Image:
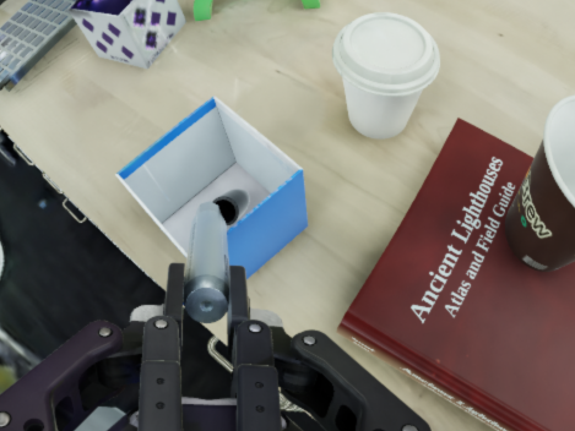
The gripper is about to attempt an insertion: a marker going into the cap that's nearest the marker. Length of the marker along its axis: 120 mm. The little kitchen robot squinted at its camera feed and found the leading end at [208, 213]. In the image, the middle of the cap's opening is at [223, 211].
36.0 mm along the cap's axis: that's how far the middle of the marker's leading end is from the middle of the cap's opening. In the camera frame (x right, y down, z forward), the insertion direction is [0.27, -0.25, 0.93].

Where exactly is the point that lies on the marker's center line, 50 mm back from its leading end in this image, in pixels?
[207, 243]
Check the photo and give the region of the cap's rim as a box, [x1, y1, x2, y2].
[212, 199, 235, 223]
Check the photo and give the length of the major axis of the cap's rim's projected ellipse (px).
24 px
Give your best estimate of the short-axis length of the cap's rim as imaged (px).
23 px
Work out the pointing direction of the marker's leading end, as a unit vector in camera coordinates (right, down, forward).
[-0.05, -0.34, 0.94]
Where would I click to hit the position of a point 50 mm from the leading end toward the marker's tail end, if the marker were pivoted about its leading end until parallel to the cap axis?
[178, 234]
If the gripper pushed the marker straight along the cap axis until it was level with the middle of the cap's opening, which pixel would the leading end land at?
[225, 201]
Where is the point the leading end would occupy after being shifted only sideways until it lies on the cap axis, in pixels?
[207, 224]
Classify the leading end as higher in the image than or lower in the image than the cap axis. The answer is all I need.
Higher
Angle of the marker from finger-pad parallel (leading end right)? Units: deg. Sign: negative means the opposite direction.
1
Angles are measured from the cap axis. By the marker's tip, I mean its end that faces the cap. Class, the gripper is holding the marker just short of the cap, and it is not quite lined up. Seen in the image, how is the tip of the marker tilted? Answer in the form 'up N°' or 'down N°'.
up 5°
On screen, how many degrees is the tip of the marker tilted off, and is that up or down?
5°, up
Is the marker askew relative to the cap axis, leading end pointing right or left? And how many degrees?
Left, 18°
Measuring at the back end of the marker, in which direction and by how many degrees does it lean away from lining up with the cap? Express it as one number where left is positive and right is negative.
-18°
